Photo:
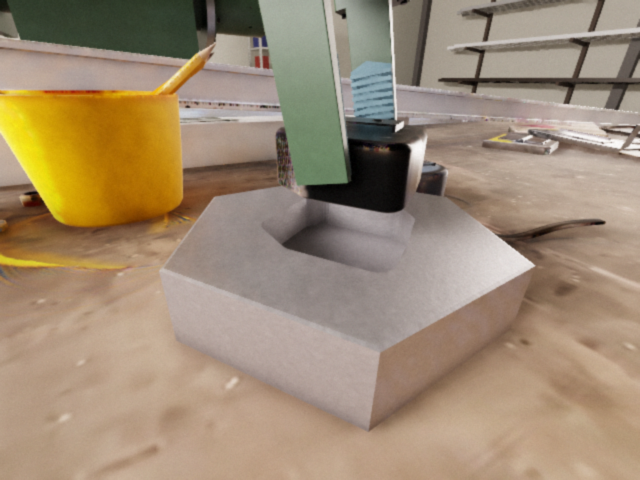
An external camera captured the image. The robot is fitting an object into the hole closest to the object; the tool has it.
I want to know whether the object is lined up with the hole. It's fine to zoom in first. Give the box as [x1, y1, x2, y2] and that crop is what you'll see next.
[170, 70, 490, 390]
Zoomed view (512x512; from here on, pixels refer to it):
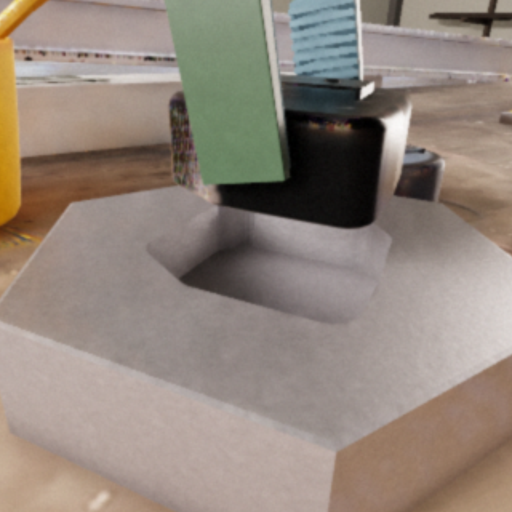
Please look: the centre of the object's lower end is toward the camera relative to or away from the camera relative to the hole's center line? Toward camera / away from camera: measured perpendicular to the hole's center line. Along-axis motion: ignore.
Away
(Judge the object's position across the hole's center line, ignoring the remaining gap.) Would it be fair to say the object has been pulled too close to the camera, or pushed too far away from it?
pushed
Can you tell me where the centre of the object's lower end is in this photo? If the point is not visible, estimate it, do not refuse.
[291, 182]
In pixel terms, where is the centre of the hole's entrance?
[274, 244]
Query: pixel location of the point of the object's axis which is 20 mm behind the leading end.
[295, 121]
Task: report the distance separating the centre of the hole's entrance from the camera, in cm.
16.1 cm
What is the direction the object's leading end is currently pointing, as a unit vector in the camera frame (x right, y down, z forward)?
[-0.01, 0.89, 0.45]
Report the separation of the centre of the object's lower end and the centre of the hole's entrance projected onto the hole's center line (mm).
15.3
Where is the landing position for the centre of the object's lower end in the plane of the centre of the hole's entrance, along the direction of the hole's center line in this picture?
[288, 224]
